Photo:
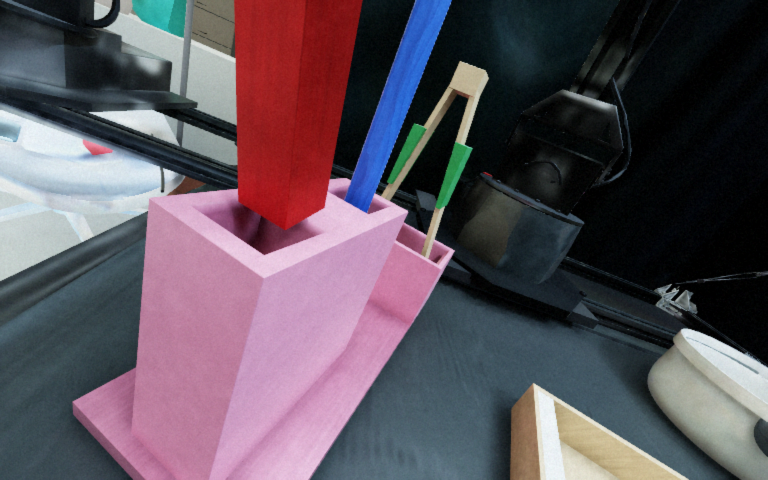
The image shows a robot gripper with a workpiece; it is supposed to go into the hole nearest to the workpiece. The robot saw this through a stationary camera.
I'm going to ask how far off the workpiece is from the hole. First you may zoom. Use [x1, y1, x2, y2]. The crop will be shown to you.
[80, 0, 470, 390]
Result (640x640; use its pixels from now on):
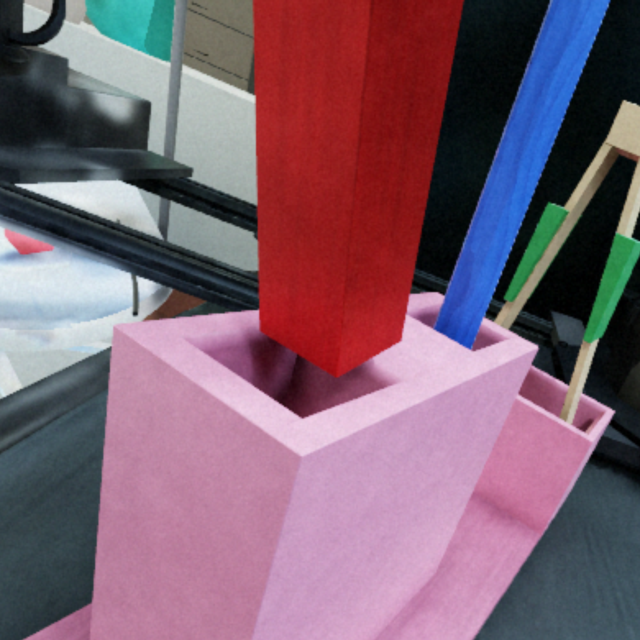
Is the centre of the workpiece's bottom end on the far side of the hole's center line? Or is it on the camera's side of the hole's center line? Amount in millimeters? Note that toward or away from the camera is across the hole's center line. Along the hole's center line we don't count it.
far side, 1.4 mm
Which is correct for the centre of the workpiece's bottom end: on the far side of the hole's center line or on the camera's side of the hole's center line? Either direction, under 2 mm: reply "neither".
neither
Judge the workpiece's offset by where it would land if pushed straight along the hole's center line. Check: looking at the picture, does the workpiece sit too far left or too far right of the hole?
Too far right
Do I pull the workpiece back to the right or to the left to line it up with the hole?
left
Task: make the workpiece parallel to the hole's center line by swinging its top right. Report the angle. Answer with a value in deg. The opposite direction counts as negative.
8
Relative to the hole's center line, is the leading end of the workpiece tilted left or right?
right
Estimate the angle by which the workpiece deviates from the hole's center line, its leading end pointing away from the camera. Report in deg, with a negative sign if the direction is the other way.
11
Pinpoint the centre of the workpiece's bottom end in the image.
(333, 337)
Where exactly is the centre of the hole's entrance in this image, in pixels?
(303, 361)
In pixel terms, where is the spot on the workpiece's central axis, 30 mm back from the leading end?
(351, 129)
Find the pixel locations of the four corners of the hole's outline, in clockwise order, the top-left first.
(186, 338), (303, 321), (400, 380), (302, 415)
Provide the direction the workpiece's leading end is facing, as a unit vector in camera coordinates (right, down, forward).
[-0.27, 0.76, 0.59]
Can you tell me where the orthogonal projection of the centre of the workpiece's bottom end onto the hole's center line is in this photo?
(309, 334)
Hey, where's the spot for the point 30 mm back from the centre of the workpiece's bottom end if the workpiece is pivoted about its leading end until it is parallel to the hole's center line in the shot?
(389, 135)
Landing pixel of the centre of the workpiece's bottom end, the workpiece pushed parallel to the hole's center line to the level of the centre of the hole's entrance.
(326, 362)
